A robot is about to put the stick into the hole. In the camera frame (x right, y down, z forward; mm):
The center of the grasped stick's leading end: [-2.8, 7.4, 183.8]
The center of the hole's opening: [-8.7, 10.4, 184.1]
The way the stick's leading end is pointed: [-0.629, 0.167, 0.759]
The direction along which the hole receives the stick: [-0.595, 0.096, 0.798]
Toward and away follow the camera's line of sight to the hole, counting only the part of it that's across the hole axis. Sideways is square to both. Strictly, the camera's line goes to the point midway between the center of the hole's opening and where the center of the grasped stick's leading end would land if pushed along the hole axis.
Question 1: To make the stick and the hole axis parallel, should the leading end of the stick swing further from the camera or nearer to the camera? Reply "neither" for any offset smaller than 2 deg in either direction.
Further
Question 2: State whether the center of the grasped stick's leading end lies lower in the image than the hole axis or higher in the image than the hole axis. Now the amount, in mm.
2 mm higher
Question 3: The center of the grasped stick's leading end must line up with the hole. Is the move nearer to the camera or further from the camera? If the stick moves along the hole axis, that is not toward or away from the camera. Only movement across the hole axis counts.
Nearer
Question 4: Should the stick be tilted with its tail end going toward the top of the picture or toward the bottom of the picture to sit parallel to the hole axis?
Down
